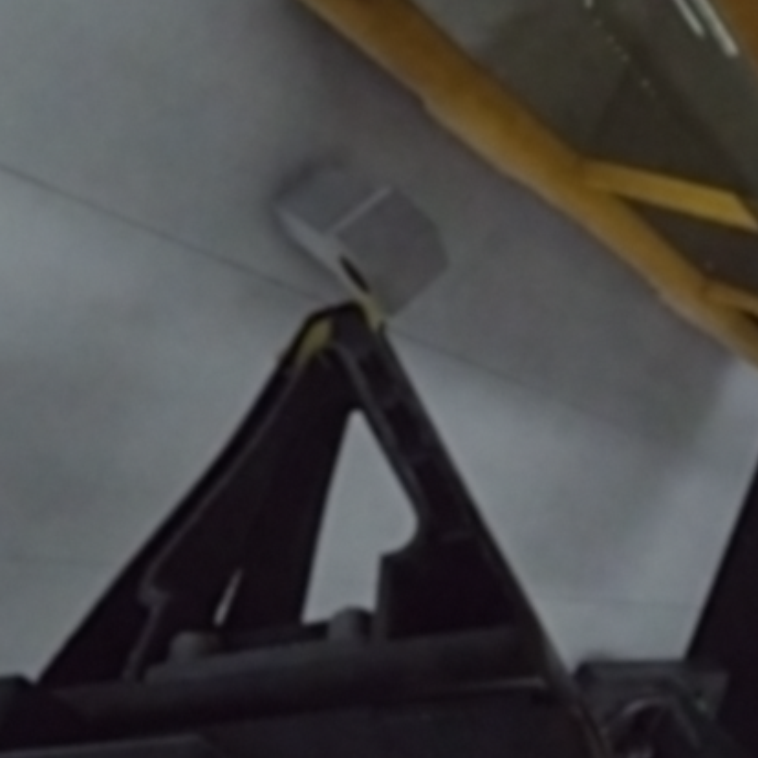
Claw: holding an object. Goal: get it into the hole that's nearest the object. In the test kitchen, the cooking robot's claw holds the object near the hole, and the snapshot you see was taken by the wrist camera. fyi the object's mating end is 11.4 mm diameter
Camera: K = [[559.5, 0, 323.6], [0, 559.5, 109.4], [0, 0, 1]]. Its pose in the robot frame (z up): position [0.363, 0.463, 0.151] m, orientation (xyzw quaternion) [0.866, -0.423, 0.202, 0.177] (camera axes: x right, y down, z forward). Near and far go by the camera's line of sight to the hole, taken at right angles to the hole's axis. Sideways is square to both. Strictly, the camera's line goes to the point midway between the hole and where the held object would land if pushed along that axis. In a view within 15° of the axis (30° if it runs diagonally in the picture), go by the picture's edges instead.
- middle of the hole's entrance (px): (353, 275)
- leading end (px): (372, 306)
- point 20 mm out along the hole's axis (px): (289, 328)
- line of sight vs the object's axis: 78°
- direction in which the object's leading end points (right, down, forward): [0.77, -0.54, 0.34]
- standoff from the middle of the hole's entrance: 2.2 mm
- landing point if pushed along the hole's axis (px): (379, 300)
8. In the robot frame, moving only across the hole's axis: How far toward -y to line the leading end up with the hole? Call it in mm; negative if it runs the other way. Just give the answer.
-3.3
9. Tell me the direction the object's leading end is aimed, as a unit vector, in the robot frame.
[0.93, -0.36, 0.02]
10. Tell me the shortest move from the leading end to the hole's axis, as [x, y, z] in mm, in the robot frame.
[1.4, 3.3, -8.7]
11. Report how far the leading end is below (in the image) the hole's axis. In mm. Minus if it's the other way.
8.3
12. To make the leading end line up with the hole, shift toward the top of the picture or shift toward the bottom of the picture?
up
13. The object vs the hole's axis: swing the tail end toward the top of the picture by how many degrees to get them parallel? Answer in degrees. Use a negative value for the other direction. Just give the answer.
0
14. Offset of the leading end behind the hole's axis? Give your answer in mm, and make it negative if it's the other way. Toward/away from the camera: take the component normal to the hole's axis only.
-4.3
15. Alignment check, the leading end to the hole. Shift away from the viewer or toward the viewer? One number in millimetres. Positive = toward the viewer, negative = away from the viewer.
-4.3
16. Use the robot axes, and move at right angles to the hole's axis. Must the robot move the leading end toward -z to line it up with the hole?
yes
